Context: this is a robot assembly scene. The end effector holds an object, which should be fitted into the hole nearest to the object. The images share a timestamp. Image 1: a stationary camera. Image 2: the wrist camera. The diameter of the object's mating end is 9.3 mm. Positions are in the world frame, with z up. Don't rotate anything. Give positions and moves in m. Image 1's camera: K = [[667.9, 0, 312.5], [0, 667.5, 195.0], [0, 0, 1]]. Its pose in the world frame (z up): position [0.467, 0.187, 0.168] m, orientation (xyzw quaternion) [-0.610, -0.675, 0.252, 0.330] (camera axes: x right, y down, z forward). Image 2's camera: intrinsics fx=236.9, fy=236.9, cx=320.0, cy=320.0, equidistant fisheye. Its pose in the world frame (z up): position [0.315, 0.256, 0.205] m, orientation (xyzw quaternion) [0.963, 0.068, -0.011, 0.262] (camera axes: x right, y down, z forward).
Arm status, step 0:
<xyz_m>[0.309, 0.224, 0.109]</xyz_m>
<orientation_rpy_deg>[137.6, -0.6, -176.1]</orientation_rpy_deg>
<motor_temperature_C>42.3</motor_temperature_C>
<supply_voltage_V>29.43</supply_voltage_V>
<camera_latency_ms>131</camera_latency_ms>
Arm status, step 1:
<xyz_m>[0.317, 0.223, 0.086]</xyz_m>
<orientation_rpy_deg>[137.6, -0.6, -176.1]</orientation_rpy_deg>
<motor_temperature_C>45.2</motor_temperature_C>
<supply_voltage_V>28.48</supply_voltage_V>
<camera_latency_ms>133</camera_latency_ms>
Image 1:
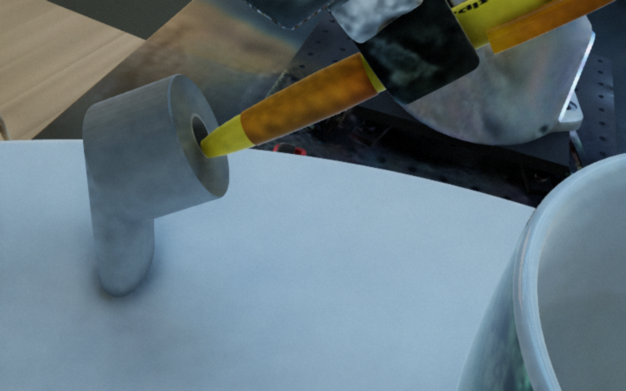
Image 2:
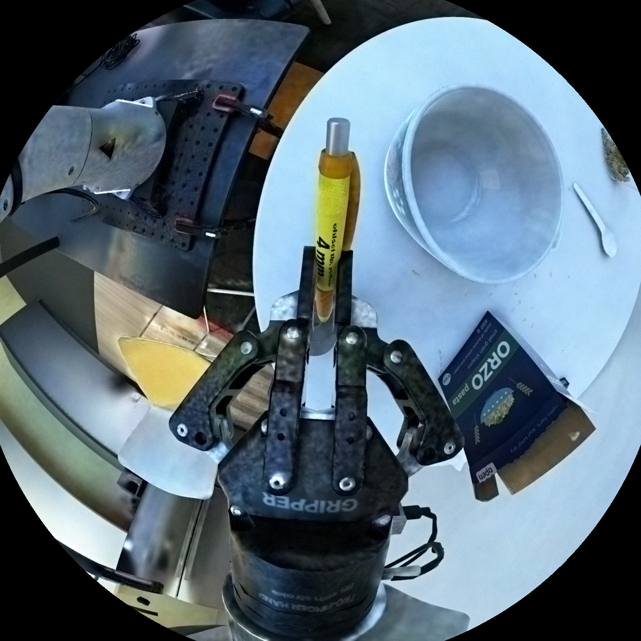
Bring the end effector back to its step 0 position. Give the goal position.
[0.309, 0.224, 0.109]

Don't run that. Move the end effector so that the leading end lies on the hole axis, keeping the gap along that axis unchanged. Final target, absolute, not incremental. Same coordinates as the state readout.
[0.310, 0.222, 0.086]
